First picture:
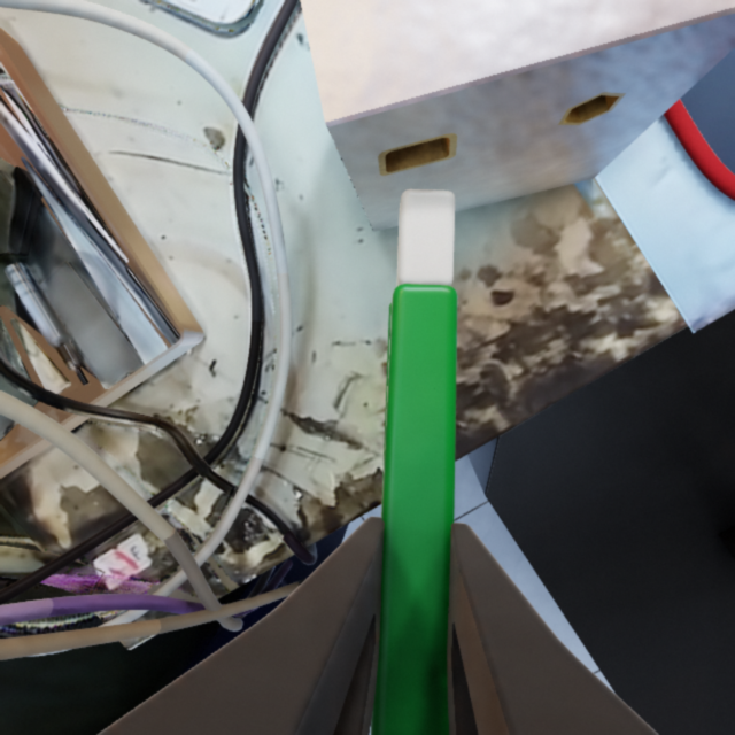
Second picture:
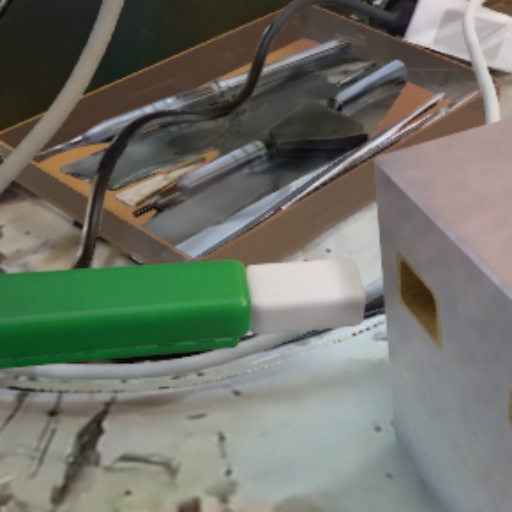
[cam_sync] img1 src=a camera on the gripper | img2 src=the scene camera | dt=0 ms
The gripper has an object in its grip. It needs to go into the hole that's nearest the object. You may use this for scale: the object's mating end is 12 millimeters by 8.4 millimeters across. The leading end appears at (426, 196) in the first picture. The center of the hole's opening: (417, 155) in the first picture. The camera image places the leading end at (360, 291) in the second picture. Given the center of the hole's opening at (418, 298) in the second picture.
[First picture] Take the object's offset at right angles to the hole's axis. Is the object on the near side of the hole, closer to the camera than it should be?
Yes
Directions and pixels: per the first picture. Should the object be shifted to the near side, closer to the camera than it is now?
No
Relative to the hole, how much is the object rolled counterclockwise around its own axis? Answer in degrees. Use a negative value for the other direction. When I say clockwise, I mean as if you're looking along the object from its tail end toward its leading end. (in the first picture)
-7
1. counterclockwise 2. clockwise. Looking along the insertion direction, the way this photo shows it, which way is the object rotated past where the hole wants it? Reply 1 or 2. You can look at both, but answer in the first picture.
2
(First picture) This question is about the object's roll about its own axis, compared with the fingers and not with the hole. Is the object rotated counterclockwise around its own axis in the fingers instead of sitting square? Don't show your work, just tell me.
no
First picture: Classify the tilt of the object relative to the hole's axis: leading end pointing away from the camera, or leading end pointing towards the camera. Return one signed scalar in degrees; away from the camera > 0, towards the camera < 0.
+9
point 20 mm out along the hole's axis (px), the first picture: (437, 257)
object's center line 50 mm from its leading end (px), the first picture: (418, 473)
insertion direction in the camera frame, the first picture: [-0.20, -0.98, -0.04]
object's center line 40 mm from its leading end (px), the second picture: (86, 313)
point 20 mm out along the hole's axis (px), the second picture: (302, 339)
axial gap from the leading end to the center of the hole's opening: 9.7 mm
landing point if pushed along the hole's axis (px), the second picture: (416, 272)
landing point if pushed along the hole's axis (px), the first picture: (416, 143)
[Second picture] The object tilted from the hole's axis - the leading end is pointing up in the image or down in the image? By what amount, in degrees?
down, 14°
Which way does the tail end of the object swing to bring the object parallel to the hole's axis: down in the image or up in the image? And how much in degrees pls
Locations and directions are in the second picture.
down, 14°
